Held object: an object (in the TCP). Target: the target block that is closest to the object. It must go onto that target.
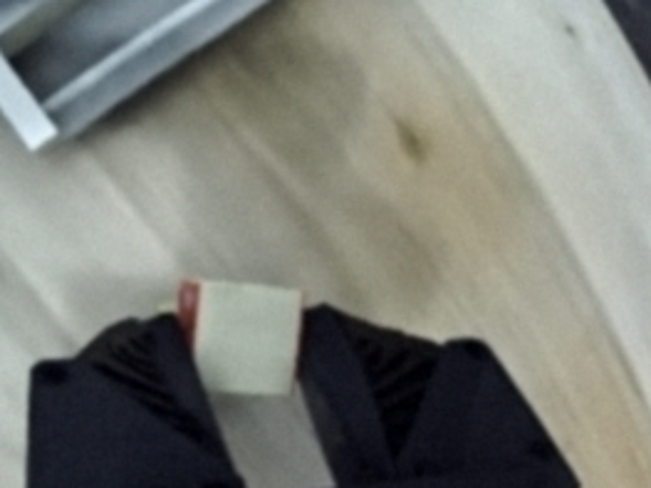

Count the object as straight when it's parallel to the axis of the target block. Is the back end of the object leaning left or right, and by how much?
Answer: Right, 3°
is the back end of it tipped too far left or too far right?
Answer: right
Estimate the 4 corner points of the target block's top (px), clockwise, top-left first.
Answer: [168, 313], [264, 310], [262, 400], [168, 403]
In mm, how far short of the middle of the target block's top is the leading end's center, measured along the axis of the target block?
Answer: Hard to tell from this far: probably 0 to 11 mm. A closer look would settle it.
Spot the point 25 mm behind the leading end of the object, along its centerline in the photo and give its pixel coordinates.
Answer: [244, 338]
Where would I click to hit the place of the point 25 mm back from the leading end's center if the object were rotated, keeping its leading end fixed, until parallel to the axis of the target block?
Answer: [240, 345]
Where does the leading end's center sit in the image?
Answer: [223, 329]
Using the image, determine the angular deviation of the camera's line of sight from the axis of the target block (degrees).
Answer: 16°
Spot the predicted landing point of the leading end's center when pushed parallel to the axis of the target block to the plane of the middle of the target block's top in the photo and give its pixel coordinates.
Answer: [222, 328]
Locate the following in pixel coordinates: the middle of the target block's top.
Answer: [216, 357]
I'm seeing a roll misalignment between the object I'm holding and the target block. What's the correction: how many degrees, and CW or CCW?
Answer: 6° CCW
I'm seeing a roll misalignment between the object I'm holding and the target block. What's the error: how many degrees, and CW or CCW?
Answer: 6° CW
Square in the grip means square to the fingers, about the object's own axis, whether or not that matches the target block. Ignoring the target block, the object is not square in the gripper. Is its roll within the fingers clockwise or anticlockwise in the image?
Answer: Clockwise
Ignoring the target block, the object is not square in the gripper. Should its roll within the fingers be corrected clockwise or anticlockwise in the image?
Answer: Anticlockwise
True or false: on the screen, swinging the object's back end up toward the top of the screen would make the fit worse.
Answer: True
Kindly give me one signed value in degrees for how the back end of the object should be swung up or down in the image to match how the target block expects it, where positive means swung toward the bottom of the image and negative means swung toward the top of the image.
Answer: +4°
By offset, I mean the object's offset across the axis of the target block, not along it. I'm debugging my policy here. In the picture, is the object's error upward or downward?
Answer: Upward
